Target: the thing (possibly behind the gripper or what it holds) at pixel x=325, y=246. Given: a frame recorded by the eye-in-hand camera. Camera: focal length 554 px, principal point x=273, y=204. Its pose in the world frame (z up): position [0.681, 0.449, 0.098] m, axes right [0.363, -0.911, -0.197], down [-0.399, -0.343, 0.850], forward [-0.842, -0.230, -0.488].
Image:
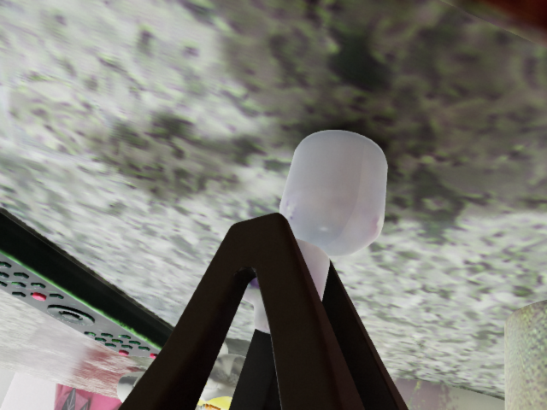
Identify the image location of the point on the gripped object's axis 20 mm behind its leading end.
x=270, y=327

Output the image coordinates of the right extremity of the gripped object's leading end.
x=330, y=259

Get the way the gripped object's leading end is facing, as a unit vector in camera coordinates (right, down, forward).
[0.20, -0.89, 0.41]

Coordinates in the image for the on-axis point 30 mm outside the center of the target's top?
x=307, y=352

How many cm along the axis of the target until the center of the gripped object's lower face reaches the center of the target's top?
0.8 cm

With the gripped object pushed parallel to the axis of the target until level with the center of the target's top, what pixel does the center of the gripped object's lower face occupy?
x=292, y=223

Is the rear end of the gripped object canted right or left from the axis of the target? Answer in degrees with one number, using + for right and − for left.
0

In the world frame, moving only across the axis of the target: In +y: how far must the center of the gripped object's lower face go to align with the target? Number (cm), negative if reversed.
-1.3

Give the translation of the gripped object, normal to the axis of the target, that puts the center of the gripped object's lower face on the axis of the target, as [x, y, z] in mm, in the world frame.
[-5.3, -12.6, 0.0]

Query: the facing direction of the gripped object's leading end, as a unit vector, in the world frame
[0.09, 0.03, -1.00]

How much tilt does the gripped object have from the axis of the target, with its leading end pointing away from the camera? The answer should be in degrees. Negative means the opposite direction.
-5

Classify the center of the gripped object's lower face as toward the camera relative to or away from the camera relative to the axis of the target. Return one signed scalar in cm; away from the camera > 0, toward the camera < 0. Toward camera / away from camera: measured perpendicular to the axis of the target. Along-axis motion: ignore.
-0.9

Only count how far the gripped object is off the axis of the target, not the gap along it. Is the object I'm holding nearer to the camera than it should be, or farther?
It's nearer than it should be.

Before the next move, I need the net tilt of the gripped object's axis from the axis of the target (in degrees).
5°
